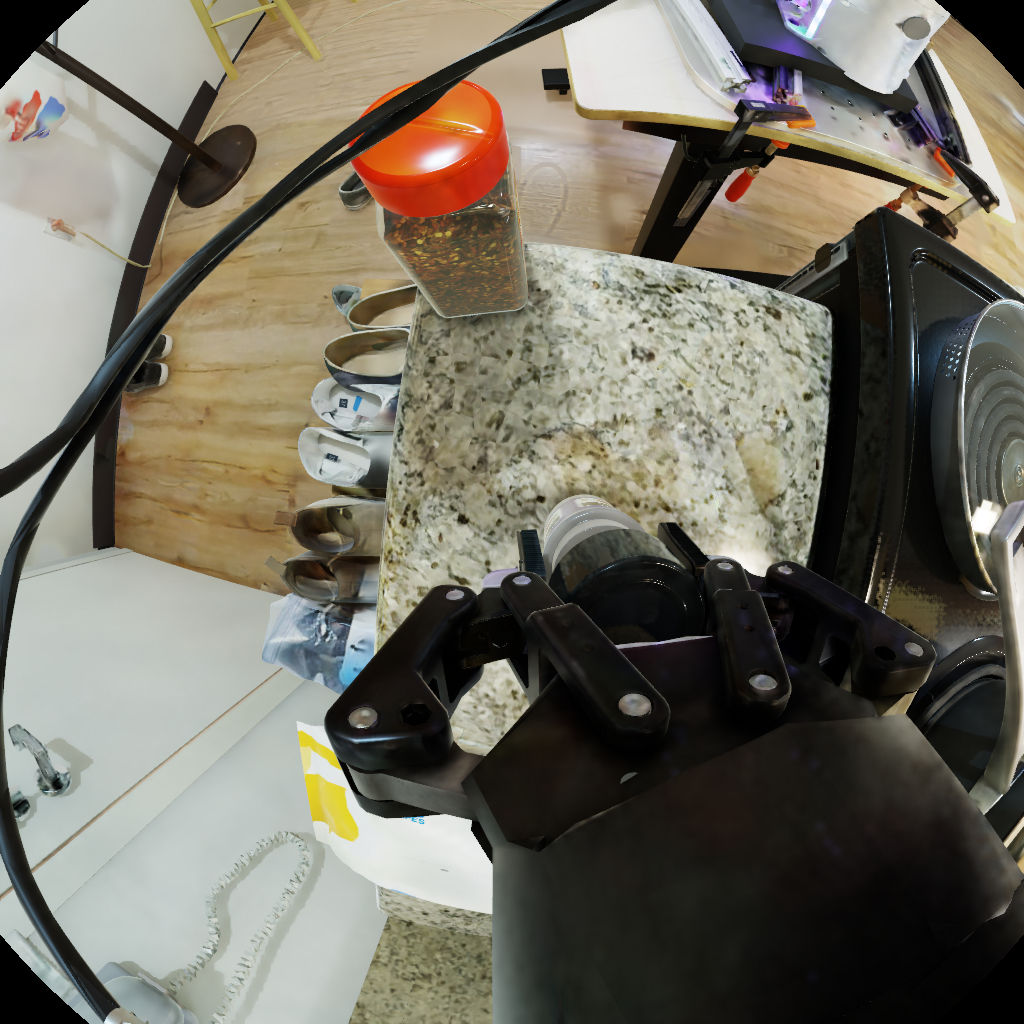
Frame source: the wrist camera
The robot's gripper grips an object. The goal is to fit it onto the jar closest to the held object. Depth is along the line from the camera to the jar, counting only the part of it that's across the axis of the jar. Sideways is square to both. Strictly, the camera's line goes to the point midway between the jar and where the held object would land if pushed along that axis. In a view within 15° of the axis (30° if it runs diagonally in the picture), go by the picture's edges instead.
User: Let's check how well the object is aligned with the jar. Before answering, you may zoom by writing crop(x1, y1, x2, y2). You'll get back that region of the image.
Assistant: crop(530, 520, 740, 730)
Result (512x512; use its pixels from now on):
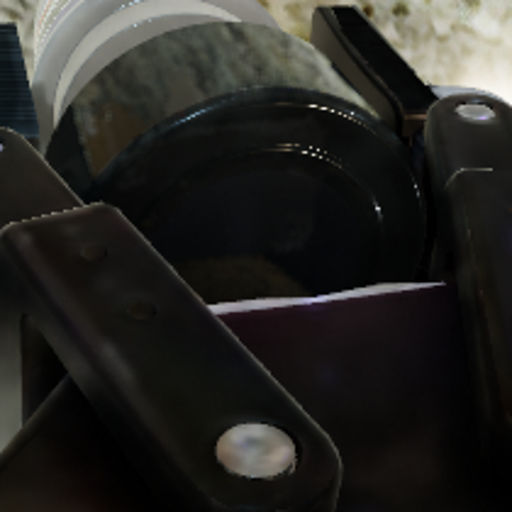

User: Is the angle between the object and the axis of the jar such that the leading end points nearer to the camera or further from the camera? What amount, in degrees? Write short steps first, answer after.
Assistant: Leading end at (209, 181)
20 mm back along its center line: (249, 262)
If it were straight, that would be at (233, 230)
The difference has a component of 38.1 px further from the camera
At about 7.97 px/mm, that's 38.1 / 7.97 = 4.8 mm
Its rear end leans asin(4.8 / 20) = 14° that way, so its leading end points nearer to the camera
Final answer: 14° nearer

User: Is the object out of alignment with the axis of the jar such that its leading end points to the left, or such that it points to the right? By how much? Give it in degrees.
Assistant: 0°

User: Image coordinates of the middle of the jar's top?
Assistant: (183, 140)

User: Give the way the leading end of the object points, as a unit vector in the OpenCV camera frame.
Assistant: [-0.04, -0.31, 0.95]

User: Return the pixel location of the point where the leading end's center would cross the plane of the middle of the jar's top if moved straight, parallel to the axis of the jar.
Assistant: (187, 138)

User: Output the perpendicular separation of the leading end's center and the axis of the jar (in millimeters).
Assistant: 0.6
